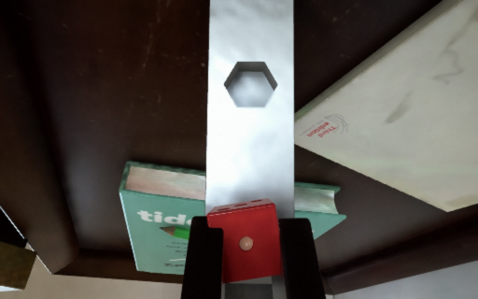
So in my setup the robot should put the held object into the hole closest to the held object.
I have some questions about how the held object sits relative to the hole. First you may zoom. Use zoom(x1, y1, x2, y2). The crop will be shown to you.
zoom(110, 89, 320, 299)
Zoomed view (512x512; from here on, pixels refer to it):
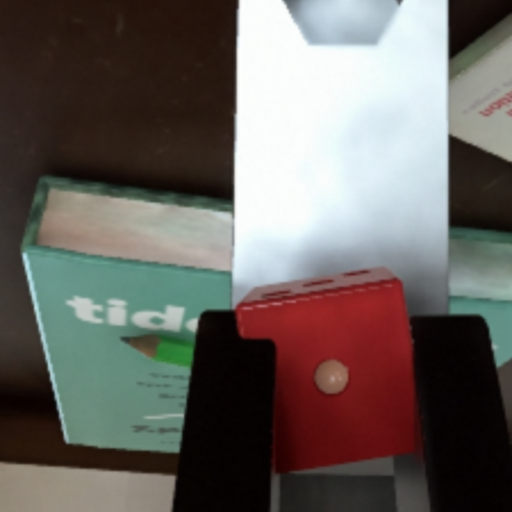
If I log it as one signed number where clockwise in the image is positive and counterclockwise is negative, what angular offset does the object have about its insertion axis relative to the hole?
-10°
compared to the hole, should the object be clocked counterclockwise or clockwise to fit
clockwise
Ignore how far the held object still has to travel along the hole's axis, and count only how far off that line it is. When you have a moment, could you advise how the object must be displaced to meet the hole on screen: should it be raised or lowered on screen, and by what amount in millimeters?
Lowered, 7.6 mm
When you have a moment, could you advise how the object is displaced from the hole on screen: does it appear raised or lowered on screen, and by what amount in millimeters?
Raised, 7.6 mm
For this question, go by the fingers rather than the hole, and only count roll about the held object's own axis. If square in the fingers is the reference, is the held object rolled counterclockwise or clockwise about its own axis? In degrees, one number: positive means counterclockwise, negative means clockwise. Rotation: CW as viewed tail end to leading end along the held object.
9
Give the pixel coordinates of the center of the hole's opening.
(338, 402)
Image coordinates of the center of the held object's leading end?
(330, 346)
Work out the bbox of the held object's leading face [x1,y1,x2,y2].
[250, 265, 411, 428]
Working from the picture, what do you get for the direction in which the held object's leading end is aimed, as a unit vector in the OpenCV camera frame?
[0.01, 0.08, 1.00]
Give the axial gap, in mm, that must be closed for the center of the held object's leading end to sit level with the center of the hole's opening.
Can't tell exactly from nearly end-on: probably 4 to 15 mm. A side view would settle it.
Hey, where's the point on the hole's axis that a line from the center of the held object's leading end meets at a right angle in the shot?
(339, 421)
